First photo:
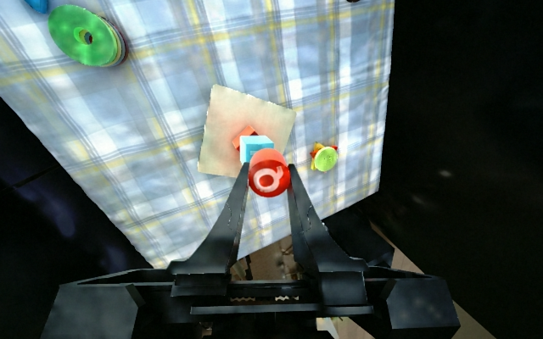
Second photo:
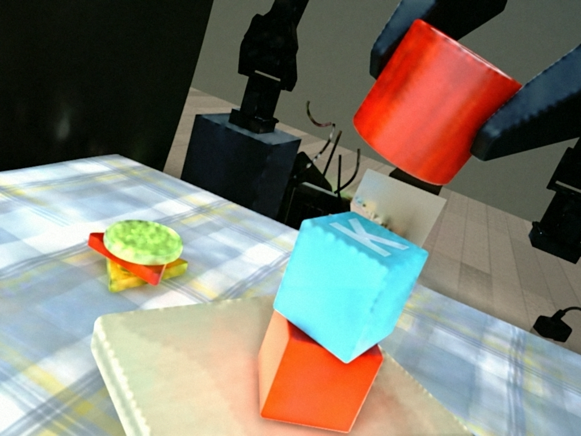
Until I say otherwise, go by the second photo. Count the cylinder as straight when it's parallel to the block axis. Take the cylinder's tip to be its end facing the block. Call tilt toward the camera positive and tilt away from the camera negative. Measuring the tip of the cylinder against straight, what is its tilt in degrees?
-7°
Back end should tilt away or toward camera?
away
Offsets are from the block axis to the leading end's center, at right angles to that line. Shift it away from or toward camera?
Away
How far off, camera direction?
3 mm too close to the camera.
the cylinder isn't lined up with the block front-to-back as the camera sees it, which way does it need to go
back, away from the camera
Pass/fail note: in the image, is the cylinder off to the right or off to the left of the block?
Off to the left
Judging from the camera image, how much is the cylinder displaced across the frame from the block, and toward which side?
1 mm toward the left
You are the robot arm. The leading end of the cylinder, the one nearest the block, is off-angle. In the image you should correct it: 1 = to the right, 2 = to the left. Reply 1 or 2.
1
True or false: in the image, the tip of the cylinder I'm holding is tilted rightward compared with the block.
False
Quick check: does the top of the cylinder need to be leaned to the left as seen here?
Yes.
